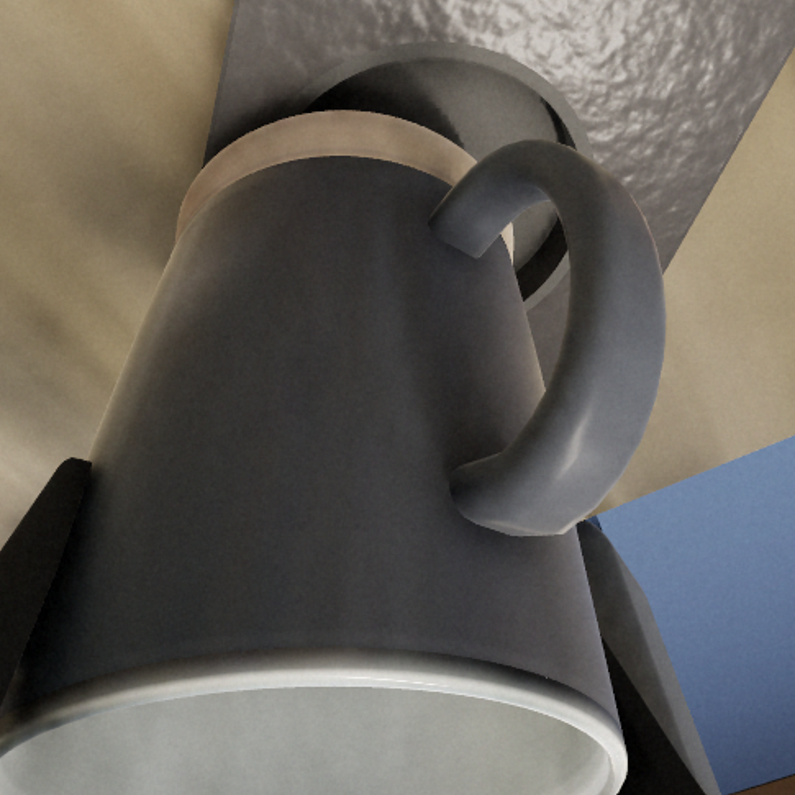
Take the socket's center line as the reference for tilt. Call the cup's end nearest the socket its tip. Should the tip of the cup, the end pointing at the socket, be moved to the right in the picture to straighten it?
No
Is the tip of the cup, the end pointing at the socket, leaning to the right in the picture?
Yes
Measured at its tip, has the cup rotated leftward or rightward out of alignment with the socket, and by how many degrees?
Rightward, 4°
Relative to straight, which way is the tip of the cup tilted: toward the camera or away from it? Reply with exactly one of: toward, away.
toward
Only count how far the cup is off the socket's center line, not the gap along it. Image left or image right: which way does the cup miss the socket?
Image left
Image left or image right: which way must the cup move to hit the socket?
Image right
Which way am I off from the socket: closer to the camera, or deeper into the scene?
Deeper into the scene.
